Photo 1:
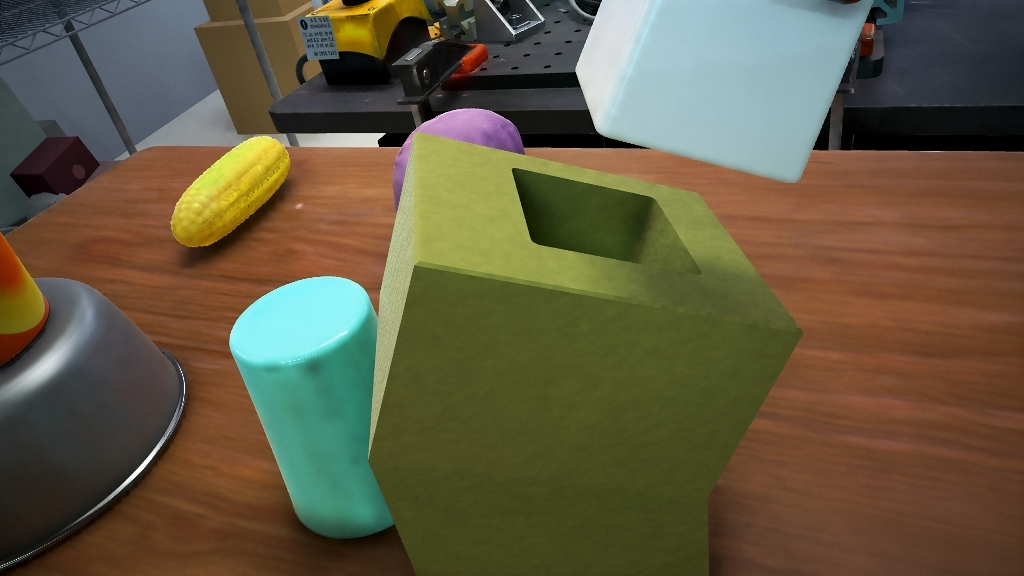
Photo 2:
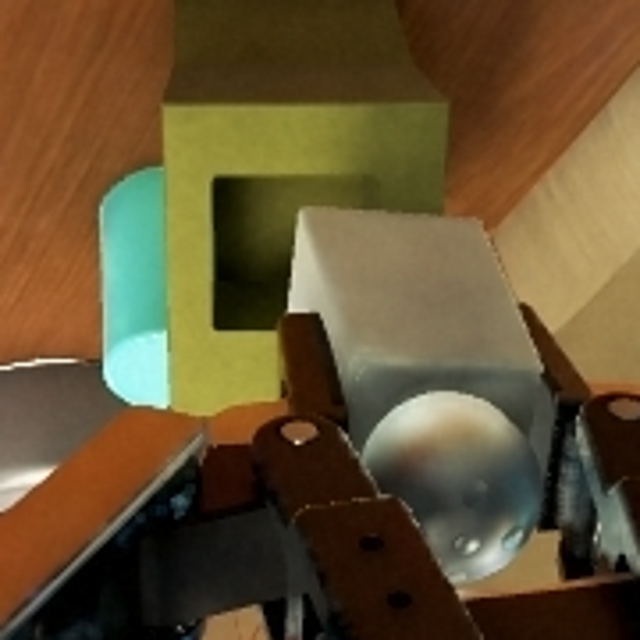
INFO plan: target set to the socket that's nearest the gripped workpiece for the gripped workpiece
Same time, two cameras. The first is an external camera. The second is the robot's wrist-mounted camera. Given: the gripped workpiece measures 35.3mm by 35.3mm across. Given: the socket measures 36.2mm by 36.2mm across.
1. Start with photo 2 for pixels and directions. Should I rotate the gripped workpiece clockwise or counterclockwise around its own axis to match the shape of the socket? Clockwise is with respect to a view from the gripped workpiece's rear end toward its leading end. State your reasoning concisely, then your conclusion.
Across its leading end, its midline runs from (288, 291) to (466, 302)
Matched to the socket, that would run from (288, 298) to (467, 295)
So it's rolled about 5° clockwise
So: counterclockwise
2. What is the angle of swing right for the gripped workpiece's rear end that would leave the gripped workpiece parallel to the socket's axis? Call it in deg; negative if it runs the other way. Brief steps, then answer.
Leading end at (379, 297)
50 mm back along its center line: (427, 429)
If it were straight, that would be at (422, 427)
The difference has a component of 4.2 px right
At about 6.69 px/mm, that's 4.2 / 6.69 = 0.6 mm
Its rear end leans asin(0.6 / 50) = 1° that way, so its leading end points left
So: -1
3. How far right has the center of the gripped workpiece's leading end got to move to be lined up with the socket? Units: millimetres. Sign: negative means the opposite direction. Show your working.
Leading end at (379, 297), socket at (294, 255)
Gap along the axis ≈ 27.2 mm
Pushed straight in, it lands at (362, 248)
Its miss has a component of 67.8 px right
Scale that way ≈ 4.6 px/mm
Offset = 67.8 / 4.6 = 14.7 mm
So: -14.7
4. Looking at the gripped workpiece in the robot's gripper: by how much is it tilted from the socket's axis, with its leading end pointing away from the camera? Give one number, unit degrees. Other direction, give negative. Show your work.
If it were straight, the gripped workpiece would be seen about 24° from end-on
It's seen about 25° from end-on
Its rear end leans 25 - 24 = 1° away from the camera, so its leading end points towards the camera
So: -1
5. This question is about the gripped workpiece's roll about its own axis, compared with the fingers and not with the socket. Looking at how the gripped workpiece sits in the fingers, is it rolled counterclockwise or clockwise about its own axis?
clockwise
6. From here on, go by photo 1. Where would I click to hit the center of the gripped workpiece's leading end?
(675, 124)
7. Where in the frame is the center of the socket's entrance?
(600, 217)
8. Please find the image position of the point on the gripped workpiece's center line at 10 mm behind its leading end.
(697, 70)
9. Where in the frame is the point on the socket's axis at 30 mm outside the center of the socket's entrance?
(651, 82)
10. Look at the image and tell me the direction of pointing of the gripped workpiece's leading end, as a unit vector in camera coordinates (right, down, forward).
[-0.26, 0.82, 0.51]
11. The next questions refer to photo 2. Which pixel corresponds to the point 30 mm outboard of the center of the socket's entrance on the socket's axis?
(303, 311)
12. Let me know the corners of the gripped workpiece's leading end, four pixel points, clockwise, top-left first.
(298, 203), (481, 216), (452, 381), (279, 372)
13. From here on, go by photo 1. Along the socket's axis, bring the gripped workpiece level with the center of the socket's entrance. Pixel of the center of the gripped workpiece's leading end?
(624, 253)
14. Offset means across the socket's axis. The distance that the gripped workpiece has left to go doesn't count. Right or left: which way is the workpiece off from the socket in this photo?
It's off to the right.
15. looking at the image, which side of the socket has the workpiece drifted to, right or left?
right
